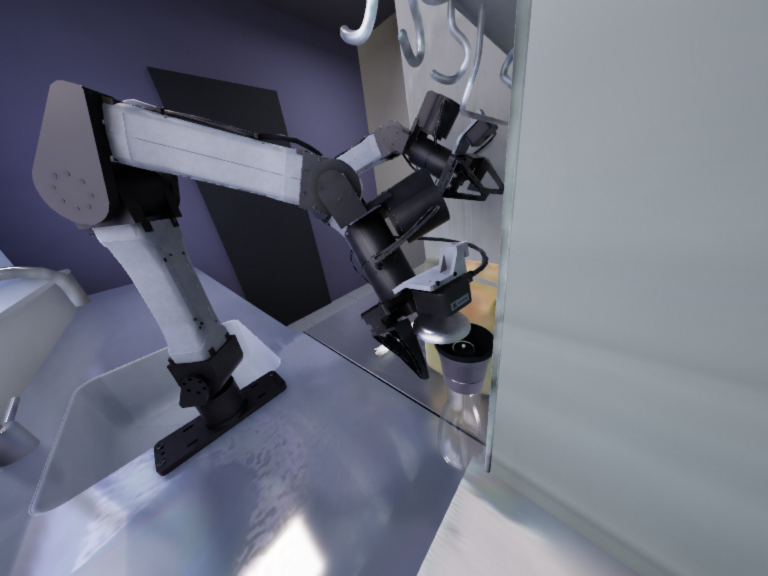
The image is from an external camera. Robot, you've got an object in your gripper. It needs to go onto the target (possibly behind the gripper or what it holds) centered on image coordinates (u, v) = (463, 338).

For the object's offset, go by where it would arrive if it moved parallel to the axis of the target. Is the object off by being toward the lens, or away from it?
Away from the lens, 15.6 mm.
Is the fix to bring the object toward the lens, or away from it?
Toward the lens, 15.6 mm.
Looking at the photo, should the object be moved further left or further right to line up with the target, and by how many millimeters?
Further right, 23.5 mm
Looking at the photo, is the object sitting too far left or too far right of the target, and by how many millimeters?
Too far left, 23.5 mm
